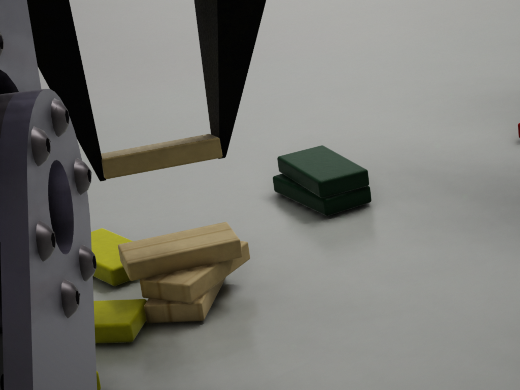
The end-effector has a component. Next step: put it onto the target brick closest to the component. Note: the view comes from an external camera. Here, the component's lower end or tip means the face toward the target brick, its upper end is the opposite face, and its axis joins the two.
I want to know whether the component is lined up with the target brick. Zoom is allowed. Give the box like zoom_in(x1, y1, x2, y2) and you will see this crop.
zoom_in(30, 70, 280, 320)
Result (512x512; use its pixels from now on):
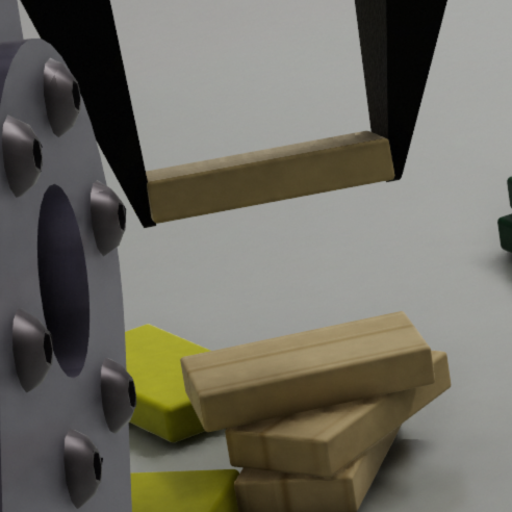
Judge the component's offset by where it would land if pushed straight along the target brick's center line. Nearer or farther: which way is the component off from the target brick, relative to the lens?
Nearer
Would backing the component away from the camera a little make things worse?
No
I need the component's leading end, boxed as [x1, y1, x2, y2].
[143, 169, 396, 224]
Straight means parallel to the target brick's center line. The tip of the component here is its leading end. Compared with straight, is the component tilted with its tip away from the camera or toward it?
It's tilted with its tip toward the camera.
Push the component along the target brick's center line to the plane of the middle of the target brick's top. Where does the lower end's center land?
(295, 366)
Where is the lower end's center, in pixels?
(268, 196)
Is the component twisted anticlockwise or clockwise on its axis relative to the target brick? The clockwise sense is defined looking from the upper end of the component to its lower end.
Clockwise
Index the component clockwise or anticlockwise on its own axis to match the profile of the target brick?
Anticlockwise
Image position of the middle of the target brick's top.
(303, 351)
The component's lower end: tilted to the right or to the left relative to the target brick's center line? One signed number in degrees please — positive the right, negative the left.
1.0
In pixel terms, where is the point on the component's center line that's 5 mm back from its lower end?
(263, 166)
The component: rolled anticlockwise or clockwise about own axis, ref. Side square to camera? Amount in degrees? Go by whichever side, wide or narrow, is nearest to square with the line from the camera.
6.2 degrees anticlockwise
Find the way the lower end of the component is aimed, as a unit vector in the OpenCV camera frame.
[0.16, 0.98, 0.13]
